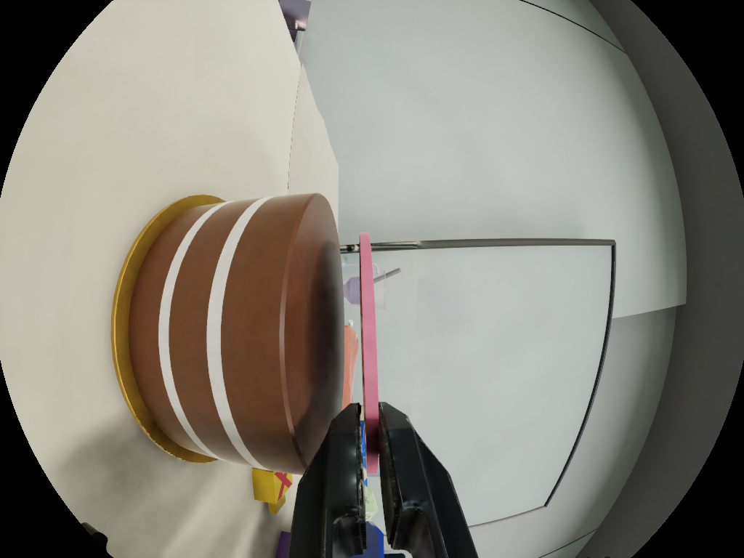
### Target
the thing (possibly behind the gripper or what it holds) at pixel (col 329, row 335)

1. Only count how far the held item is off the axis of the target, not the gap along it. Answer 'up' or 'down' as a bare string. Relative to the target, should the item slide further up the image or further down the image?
up

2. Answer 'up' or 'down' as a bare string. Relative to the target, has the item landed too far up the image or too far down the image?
down

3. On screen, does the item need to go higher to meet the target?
Yes

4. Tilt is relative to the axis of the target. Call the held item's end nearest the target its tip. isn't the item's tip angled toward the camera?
yes

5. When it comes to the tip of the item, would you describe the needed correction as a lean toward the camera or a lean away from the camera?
Away
